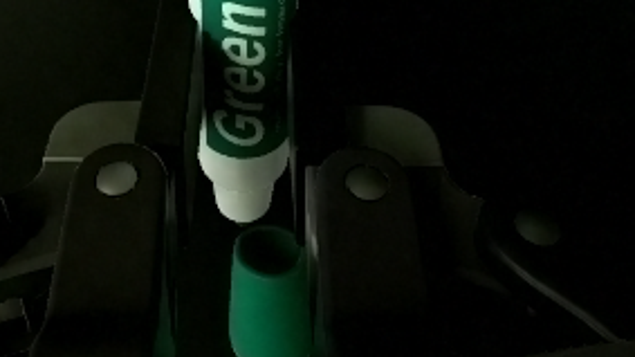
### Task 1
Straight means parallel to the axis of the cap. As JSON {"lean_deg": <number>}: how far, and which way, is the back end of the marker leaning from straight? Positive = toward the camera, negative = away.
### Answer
{"lean_deg": 18}
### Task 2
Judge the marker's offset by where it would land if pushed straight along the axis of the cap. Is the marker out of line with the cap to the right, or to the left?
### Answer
left
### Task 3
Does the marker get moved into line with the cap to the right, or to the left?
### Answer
right
